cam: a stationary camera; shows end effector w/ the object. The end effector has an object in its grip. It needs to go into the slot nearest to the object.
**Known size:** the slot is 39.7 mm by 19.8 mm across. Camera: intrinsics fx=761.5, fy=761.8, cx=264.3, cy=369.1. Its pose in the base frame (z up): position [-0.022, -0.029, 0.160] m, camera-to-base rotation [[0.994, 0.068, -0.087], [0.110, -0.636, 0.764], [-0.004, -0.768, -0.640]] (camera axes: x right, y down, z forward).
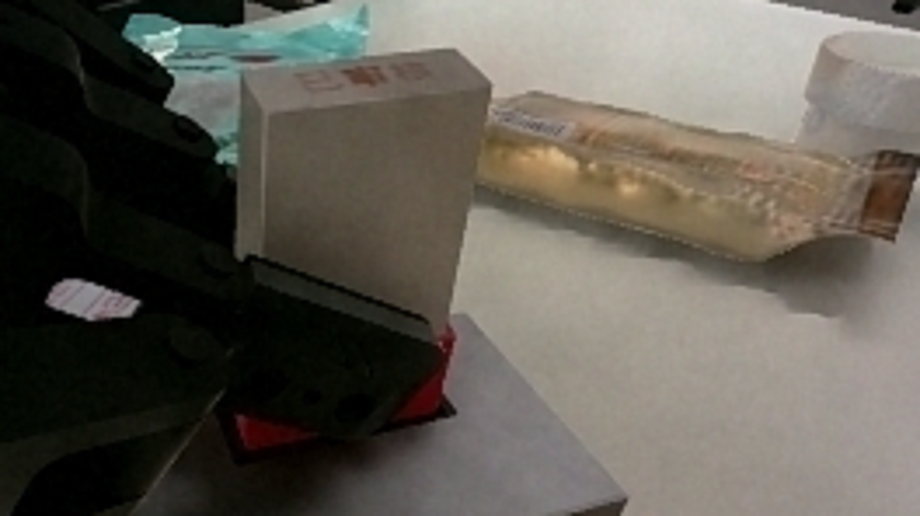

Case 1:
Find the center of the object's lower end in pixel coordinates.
(329, 397)
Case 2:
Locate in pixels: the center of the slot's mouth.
(330, 401)
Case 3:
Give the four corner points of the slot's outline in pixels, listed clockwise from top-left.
(217, 389), (402, 351), (447, 413), (245, 460)
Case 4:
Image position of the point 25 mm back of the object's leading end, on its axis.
(341, 297)
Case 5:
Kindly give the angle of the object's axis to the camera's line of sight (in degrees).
43
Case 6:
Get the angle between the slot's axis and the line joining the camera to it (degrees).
48
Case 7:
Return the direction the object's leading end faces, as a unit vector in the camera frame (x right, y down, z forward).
[-0.02, 0.70, 0.71]
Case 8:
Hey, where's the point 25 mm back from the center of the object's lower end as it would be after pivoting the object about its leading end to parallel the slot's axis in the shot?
(337, 288)
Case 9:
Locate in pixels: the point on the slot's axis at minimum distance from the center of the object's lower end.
(330, 397)
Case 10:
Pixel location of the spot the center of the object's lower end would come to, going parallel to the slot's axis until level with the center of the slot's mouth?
(329, 402)
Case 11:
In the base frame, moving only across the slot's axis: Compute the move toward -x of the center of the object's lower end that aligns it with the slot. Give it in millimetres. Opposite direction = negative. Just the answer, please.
-0.2
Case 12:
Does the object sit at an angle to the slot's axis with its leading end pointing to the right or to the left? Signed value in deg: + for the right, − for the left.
-2
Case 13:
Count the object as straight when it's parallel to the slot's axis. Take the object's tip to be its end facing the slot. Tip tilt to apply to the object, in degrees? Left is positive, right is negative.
-2°
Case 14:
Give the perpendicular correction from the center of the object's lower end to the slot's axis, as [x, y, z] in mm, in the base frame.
[0.2, 0.1, 0.0]
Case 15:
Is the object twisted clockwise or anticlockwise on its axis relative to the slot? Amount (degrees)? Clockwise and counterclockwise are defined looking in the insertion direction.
2° clockwise
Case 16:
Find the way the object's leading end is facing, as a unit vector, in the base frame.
[-0.03, 0.10, -0.99]
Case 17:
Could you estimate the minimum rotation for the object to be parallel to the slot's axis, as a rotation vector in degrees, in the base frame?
[-6, -2, 0]
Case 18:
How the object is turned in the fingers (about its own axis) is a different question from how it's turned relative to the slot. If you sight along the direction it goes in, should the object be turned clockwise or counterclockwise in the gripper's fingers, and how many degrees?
Clockwise, 5 degrees
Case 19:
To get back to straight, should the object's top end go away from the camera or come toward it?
Away
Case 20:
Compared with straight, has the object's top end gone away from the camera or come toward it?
Toward
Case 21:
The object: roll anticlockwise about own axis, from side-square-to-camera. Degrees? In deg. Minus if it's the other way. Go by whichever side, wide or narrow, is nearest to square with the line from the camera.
+24
